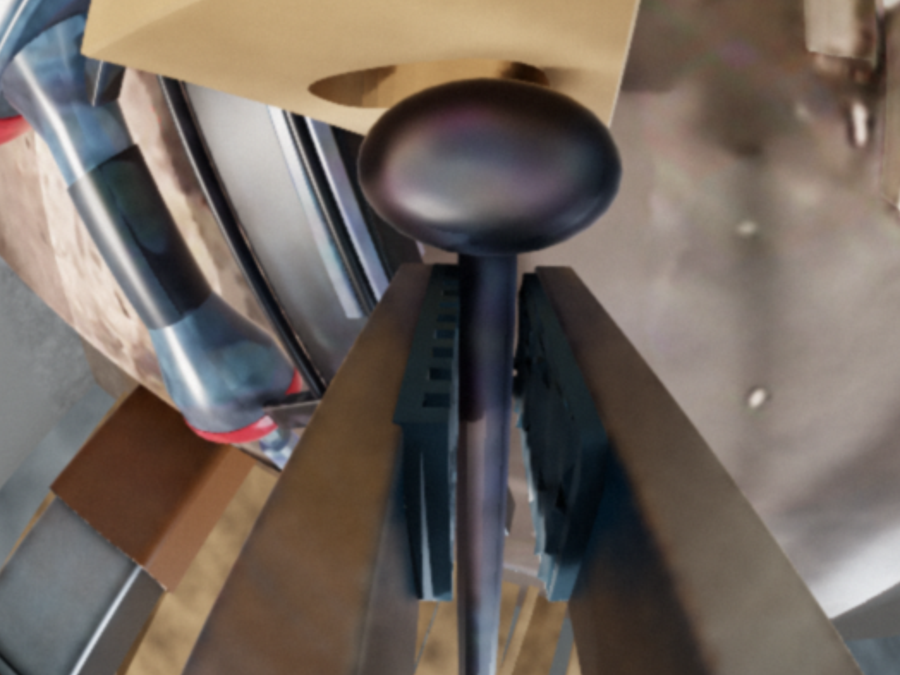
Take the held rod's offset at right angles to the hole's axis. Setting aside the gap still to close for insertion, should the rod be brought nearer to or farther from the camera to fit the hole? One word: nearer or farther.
farther
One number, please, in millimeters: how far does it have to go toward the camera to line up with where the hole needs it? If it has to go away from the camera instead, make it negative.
-6.9 mm
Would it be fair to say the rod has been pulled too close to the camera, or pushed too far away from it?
pulled
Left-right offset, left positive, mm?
-10.1 mm
